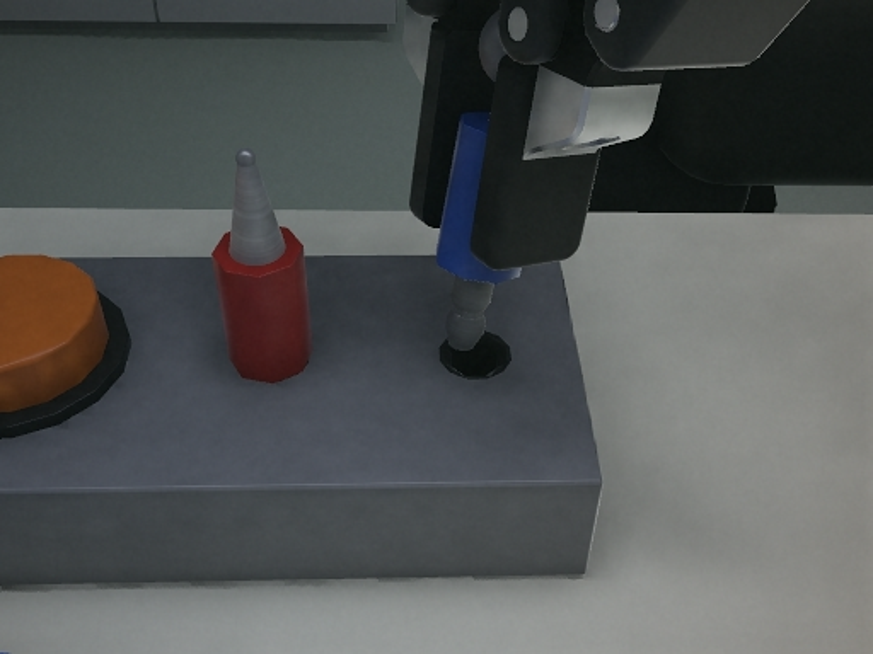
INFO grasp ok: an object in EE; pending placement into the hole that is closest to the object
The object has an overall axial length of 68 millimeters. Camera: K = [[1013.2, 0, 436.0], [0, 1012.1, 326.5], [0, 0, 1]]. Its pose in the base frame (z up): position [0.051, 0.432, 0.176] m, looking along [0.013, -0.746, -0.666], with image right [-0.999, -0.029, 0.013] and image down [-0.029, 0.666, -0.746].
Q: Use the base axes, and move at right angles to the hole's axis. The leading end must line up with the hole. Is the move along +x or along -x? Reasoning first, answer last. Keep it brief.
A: Move right ≈ 3.0 mm, along [-1.00, 0.03, 0.00]
Move to the far side ≈ 4.9 mm, along [-0.03, -1.00, 0.00]
x: 3.0 × -1.0 + 4.9 × -0.03 = -3.1 mm
Answer: -x

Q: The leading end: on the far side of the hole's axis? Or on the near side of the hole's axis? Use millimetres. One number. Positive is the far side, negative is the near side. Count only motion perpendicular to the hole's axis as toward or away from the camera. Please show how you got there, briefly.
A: Leading end at (460, 345), hole at (475, 353)
Gap along the axis ≈ 6.7 mm
Pushed straight in, it lands at (459, 369)
Its miss has a component of 16.4 px to the near side
Scale that way ≈ 3.33 px/mm
Offset = 16.4 / 3.33 = 4.9 mm
Answer: -4.9

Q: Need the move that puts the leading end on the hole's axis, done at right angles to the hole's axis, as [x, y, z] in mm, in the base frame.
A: [-3.2, -4.8, 0.0]

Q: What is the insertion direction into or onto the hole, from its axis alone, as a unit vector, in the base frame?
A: [0.00, 0.00, -1.00]

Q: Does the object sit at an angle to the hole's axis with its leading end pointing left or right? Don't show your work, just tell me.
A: Left

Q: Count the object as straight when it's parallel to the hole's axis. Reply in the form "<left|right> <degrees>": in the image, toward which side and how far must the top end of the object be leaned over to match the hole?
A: left 8

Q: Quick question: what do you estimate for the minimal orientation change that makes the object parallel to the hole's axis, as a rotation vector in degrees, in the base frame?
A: [-15, 9, 0]

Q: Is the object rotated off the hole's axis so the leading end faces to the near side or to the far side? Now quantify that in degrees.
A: Near side, 15°

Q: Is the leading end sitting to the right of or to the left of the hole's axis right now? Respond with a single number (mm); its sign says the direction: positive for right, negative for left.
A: -3.0

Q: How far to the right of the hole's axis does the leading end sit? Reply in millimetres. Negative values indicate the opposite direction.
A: -3.0

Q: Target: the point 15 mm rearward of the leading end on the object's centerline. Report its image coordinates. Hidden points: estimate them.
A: (474, 278)

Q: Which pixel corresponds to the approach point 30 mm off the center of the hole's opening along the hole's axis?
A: (481, 238)

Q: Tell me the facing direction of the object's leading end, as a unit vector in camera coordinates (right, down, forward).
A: [-0.17, 0.88, 0.45]
